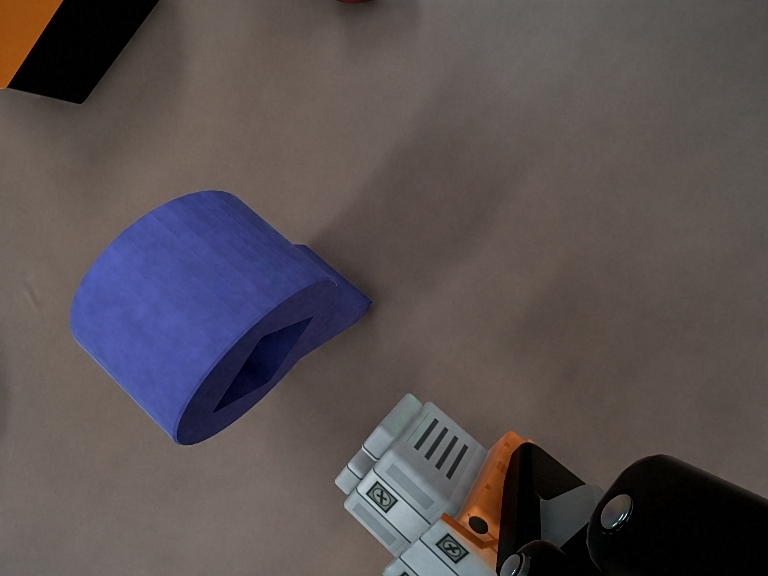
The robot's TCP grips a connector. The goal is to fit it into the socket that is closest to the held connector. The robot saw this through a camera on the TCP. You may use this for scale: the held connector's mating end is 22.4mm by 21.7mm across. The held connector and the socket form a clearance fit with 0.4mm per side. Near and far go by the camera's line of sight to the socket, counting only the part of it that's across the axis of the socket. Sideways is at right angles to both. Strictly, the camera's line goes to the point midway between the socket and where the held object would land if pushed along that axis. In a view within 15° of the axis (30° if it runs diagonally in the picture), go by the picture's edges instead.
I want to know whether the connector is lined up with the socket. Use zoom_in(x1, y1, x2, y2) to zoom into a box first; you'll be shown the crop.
zoom_in(190, 186, 580, 576)
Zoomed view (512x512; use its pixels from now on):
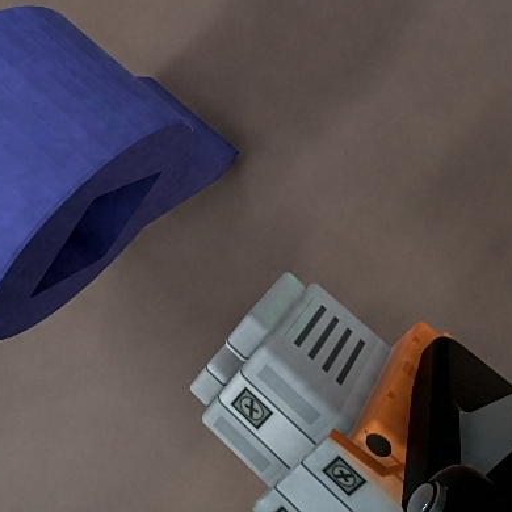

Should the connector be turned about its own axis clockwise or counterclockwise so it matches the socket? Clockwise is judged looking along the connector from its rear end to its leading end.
Clockwise

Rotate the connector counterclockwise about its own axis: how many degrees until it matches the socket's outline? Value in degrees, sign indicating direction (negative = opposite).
-12

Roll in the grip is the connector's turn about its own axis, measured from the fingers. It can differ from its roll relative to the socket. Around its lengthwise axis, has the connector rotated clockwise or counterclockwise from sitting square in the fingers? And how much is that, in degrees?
12° counterclockwise

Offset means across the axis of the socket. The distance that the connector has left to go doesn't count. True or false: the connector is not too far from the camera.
False

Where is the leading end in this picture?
(237, 328)

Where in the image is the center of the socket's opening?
(99, 231)

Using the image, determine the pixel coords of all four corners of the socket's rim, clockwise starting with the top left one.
(93, 198), (163, 170), (104, 257), (28, 299)

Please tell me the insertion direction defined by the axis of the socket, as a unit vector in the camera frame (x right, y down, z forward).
[-0.75, -0.63, 0.19]

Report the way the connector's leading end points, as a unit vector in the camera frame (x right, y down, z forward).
[-0.75, -0.63, 0.20]

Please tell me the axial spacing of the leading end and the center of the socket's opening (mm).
29.5

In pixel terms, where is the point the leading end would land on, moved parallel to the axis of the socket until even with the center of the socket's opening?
(117, 218)

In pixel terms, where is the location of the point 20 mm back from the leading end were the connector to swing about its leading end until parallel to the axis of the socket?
(326, 409)

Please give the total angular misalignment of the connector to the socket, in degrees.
1
